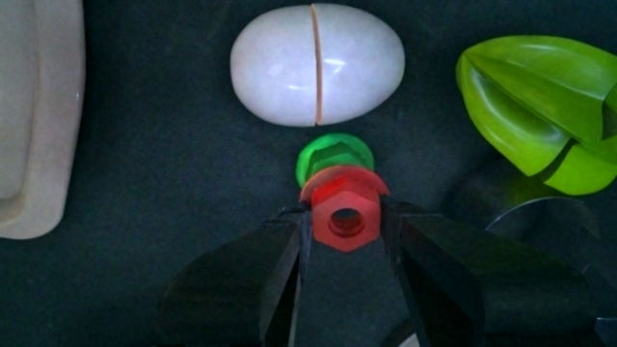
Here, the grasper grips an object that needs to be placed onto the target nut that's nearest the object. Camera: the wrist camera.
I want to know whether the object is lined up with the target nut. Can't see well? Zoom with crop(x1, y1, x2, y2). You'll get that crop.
crop(280, 110, 430, 260)
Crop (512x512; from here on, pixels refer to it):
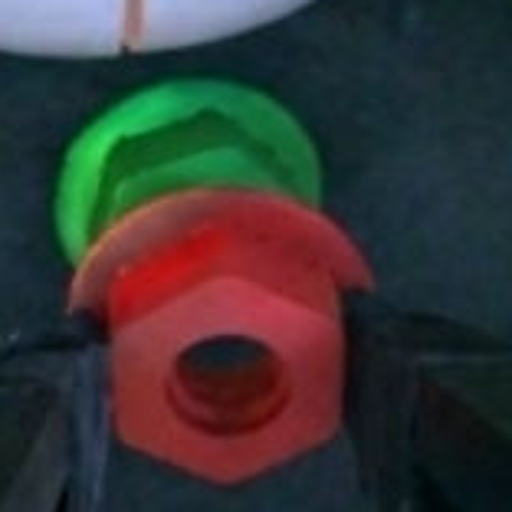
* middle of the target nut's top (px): [203, 249]
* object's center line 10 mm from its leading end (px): [225, 369]
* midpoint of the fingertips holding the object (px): [220, 334]
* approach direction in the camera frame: [-0.09, -0.47, 0.88]
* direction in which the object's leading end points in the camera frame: [0.02, -0.50, 0.87]
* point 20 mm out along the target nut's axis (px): [233, 341]
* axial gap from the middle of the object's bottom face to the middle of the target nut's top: 12.0 mm
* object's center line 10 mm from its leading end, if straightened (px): [236, 366]
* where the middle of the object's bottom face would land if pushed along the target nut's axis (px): [203, 263]
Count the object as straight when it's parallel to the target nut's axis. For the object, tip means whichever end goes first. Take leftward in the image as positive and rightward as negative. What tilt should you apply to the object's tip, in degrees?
7°
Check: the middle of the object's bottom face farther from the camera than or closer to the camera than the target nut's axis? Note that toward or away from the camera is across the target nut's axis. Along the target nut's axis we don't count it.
farther
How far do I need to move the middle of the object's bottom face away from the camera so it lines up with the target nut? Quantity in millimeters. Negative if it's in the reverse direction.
-1.8
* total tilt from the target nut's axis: 7°
